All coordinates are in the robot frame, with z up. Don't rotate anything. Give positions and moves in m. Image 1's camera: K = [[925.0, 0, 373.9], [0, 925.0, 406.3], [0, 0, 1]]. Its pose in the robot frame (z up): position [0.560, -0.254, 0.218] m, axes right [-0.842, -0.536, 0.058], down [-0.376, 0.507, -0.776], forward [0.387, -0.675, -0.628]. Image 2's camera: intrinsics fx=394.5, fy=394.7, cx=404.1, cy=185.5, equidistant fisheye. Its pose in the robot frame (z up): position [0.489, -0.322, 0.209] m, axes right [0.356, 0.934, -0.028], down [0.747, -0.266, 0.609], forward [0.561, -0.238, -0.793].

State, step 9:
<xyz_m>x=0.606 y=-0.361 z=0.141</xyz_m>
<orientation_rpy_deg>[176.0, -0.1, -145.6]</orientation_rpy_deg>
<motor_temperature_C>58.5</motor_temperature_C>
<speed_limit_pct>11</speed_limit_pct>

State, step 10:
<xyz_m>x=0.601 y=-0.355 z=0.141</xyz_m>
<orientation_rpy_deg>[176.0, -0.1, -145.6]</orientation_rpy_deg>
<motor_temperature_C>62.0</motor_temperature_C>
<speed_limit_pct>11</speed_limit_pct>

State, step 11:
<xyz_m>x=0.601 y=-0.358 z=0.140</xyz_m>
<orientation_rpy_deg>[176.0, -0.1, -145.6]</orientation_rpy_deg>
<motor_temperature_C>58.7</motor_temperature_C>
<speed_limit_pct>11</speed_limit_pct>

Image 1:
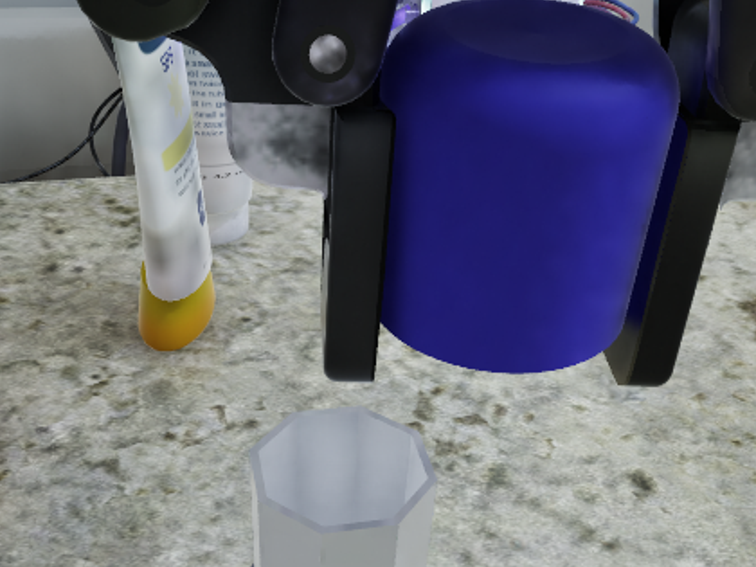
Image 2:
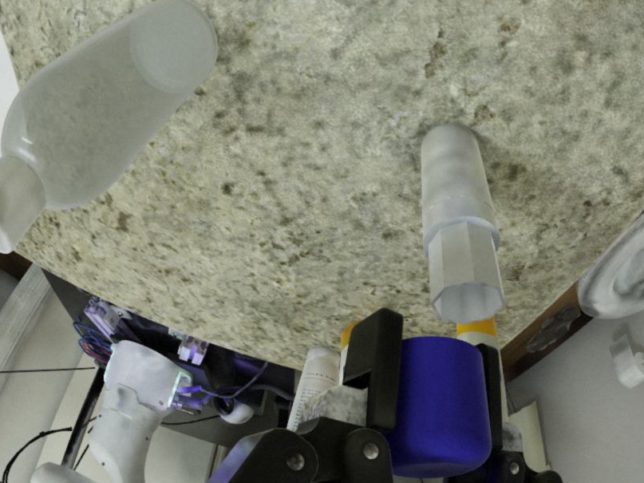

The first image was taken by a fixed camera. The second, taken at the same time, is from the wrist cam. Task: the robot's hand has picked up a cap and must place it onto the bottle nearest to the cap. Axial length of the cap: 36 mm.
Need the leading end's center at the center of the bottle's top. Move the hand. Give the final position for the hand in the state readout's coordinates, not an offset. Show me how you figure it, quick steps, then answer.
Now at x=0.601 y=-0.358 z=0.140
Move by x=0.016 y=0.012 z=-0.032
x: 0.601 + 0.016 = 0.617
y: -0.358 + 0.012 = -0.346
z: 0.140 - 0.032 = 0.108
Answer: x=0.617 y=-0.346 z=0.108
